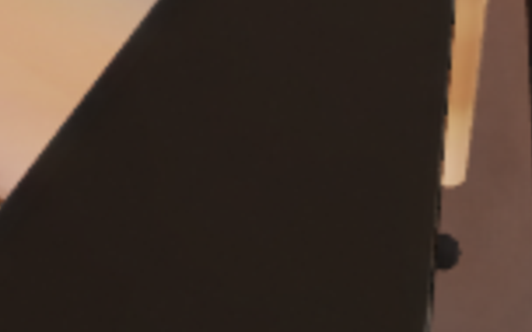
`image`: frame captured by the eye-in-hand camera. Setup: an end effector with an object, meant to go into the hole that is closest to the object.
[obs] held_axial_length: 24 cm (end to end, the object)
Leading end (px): (451, 170)
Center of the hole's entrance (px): (440, 251)
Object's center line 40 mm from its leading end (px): (462, 33)
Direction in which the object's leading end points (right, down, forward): [0.01, 0.56, 0.83]
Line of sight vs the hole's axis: 21.4°
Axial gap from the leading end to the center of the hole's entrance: 0.0250 m
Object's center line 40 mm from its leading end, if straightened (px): (469, 14)
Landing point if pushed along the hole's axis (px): (441, 249)

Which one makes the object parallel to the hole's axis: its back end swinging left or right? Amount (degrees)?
Right, 0.7°

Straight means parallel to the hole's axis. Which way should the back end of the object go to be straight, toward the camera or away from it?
Away from the camera, by 3.3°.

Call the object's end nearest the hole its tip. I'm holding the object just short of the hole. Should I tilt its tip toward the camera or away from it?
Toward the camera.
